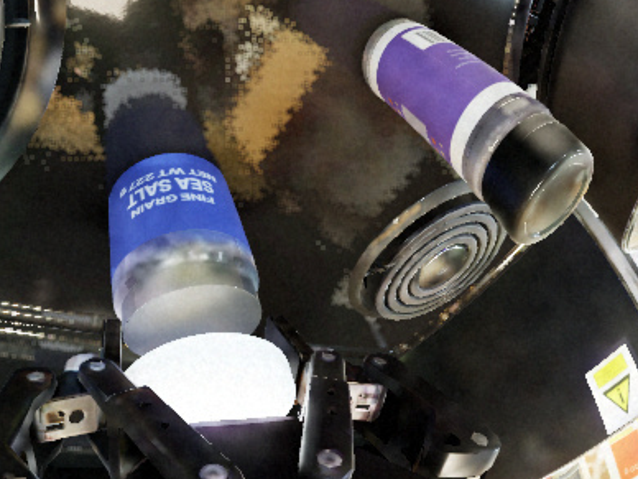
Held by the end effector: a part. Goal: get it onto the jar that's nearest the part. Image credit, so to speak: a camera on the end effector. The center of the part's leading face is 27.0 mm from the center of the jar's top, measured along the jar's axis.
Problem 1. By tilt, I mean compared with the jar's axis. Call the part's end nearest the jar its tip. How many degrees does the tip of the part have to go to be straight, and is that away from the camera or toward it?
11°, toward the camera
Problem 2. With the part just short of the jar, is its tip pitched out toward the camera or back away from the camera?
Back away from the camera
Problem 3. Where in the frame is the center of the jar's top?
(193,330)
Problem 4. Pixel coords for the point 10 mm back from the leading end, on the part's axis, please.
(208,413)
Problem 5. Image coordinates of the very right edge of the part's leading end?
(288,372)
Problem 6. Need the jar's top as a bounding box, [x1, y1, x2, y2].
[123, 285, 261, 363]
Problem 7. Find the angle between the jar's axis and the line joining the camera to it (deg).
60°
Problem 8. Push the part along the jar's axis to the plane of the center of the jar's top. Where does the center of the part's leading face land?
(192,330)
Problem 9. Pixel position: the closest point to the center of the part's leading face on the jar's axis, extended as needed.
(205,390)
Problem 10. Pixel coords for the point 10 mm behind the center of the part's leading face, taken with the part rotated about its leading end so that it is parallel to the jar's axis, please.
(208,415)
